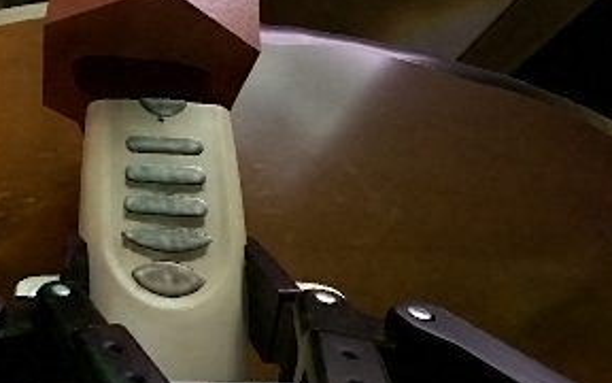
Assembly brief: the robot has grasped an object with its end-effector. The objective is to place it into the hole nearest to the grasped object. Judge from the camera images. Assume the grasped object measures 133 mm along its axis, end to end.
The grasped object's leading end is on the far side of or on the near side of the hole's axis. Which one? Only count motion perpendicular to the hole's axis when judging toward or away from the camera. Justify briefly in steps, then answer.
Leading end at [154, 115], hole at [140, 82]
Gap along the axis ≈ 19.2 mm
Pushed straight in, it lands at [157, 73]
Its miss has a component of 9.8 px to the near side
Scale that way ≈ 1.89 px/mm
Offset = 9.8 / 1.89 = 5.2 mm
Answer: near side

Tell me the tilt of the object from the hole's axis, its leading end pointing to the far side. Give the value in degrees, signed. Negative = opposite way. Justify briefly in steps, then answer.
If it were straight, the object would be seen about 52° from end-on
It's seen about 56° from end-on
Its tail end leans 56 - 52 = 4° to the far side, so its leading end points to the near side
Answer: -4

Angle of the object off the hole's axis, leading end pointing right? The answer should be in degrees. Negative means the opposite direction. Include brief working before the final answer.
Leading end at [154, 115]
50 mm back along its center line: [159, 250]
If it were straight, that would be at [146, 245]
The difference has a component of 13.6 px right
At about 3.28 px/mm, that's 13.6 / 3.28 = 4.1 mm
Its tail end leans asin(4.1 / 50) = 5° that way, so its leading end points left
Answer: -5
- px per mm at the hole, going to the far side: 1.8
